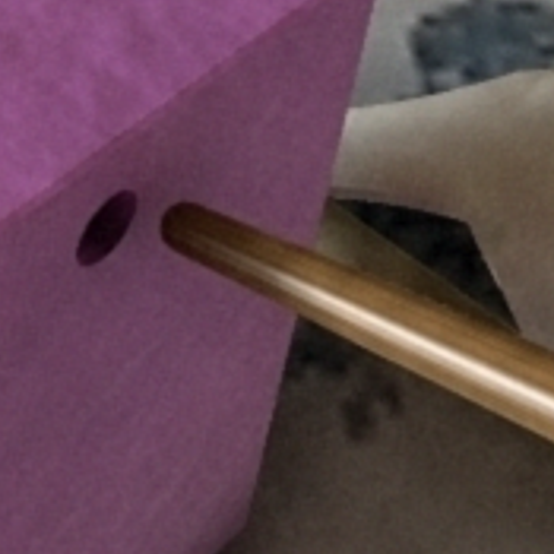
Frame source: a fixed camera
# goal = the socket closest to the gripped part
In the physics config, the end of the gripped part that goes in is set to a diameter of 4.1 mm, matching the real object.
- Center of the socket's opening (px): x=107, y=228
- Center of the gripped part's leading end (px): x=172, y=221
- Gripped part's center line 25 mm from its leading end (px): x=528, y=383
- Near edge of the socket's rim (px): x=91, y=217
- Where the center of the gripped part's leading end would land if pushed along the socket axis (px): x=153, y=207
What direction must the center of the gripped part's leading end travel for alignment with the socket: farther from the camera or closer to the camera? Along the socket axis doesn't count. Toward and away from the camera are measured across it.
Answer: Closer
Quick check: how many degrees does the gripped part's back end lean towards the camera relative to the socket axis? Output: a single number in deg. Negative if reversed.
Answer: 14
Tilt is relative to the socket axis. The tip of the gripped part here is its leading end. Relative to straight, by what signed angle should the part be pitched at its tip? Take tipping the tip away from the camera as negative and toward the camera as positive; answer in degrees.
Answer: +14°
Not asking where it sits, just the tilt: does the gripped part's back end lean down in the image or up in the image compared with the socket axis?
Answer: Up
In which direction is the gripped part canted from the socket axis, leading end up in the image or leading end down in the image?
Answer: Down
